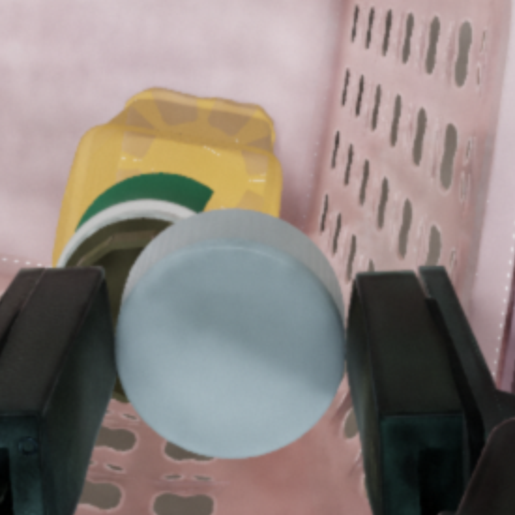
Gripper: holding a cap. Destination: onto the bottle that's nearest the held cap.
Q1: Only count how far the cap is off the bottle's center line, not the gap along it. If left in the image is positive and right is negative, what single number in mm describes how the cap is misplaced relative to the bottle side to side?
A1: -17.0 mm
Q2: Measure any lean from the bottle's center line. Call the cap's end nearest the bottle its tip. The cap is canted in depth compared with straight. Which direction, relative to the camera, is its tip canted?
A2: Toward the camera
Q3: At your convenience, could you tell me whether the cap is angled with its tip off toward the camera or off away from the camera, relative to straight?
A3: Toward
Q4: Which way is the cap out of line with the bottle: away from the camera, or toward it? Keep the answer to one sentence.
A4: It is out of line toward the camera.
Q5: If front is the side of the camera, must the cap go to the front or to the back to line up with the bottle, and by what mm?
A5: To the back, 15.2 mm.
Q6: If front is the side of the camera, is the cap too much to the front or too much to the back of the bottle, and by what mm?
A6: Too much to the front, 15.2 mm.
